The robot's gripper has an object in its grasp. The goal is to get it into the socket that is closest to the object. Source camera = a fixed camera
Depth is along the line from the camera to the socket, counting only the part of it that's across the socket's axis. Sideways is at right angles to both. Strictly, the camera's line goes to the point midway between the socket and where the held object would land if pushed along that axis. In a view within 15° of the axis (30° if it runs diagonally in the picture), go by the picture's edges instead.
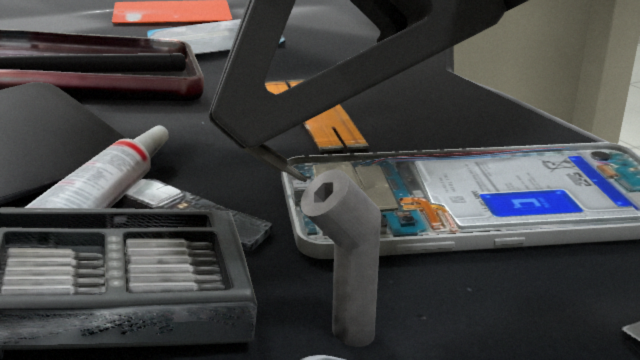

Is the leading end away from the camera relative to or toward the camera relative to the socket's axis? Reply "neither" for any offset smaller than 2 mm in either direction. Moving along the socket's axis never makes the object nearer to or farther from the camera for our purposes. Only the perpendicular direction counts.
away

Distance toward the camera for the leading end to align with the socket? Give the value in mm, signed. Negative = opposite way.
9.5

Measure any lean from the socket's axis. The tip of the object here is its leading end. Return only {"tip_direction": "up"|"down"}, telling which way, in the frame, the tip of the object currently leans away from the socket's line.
{"tip_direction": "up"}

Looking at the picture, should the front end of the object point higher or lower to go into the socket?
lower
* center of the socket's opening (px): [323, 192]
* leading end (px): [305, 180]
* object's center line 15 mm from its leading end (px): [268, 156]
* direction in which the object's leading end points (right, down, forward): [0.69, 0.45, 0.56]

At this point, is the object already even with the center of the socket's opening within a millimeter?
yes
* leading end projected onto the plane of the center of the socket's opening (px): [307, 181]
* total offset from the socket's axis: 9.6 mm
